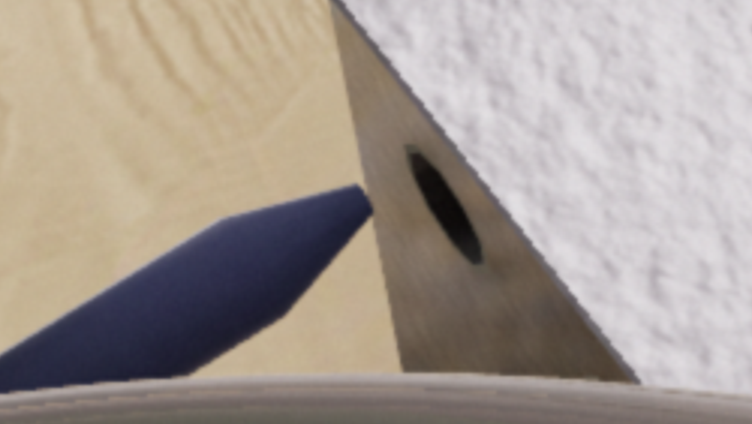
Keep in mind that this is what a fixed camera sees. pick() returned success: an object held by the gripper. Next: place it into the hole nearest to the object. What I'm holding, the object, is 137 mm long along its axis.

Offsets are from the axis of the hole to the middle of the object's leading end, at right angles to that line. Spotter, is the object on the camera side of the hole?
Yes
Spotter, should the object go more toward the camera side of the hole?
No
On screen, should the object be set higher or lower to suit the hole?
lower
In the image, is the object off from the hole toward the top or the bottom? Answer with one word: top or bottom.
top
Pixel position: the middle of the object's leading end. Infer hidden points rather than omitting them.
[364, 198]
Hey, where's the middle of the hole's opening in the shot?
[446, 208]
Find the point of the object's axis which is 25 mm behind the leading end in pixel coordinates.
[138, 337]
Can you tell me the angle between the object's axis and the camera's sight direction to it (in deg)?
78°
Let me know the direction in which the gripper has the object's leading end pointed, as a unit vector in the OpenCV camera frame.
[0.84, -0.52, 0.15]
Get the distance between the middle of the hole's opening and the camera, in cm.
68.8 cm
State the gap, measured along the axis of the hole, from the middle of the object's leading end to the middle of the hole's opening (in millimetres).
7 mm
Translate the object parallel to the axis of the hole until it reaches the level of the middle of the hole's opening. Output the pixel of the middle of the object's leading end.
[424, 161]
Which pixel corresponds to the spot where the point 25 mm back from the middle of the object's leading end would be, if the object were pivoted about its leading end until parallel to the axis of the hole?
[137, 335]
